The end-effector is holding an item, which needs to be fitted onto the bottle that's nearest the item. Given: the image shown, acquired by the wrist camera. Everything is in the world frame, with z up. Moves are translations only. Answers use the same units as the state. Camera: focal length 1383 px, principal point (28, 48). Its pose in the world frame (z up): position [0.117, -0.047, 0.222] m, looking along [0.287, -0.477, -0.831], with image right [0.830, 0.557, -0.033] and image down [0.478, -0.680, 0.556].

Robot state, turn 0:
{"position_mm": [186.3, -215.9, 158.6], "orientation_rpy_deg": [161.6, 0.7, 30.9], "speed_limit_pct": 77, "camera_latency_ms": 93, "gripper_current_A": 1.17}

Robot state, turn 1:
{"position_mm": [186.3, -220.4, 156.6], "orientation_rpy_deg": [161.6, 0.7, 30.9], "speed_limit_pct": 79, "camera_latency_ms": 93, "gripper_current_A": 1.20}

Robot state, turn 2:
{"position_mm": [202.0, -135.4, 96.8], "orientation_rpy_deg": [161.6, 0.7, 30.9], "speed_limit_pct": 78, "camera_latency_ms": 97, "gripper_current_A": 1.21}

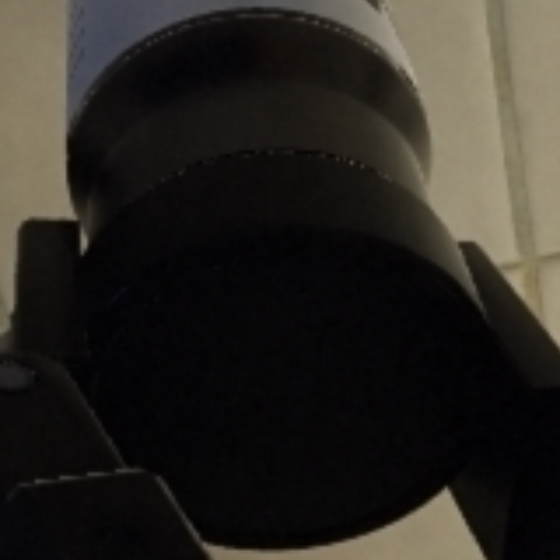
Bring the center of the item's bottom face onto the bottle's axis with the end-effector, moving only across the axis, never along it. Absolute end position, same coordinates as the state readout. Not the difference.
[200.6, -133.2, 96.8]

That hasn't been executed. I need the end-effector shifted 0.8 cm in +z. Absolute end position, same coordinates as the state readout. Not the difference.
[202.0, -135.4, 104.8]
